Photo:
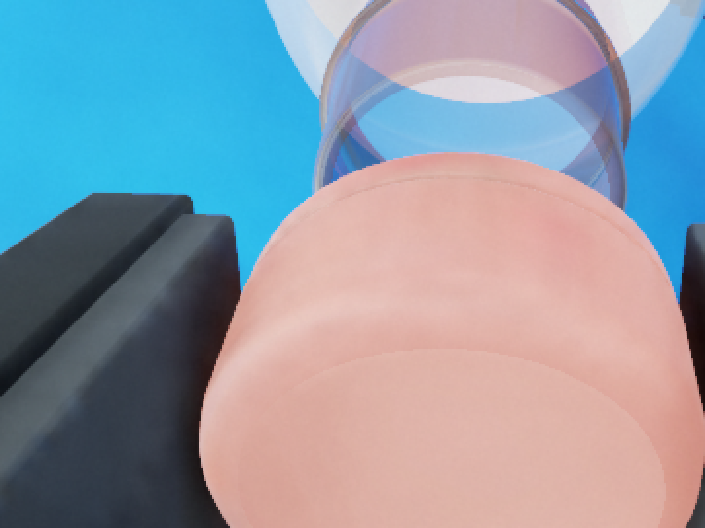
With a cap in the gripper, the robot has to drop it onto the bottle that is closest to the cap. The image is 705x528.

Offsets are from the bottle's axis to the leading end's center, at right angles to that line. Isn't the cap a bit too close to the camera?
No
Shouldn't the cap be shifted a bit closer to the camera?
Yes
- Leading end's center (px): x=462, y=330
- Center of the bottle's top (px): x=469, y=205
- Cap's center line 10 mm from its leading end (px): x=455, y=438
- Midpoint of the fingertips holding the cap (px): x=459, y=395
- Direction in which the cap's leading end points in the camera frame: [0.02, -0.64, 0.77]
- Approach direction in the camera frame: [0.03, -0.62, 0.78]
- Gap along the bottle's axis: 13.4 mm
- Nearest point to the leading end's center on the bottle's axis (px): x=461, y=310
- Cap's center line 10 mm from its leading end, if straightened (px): x=454, y=436
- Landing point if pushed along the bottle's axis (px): x=470, y=224
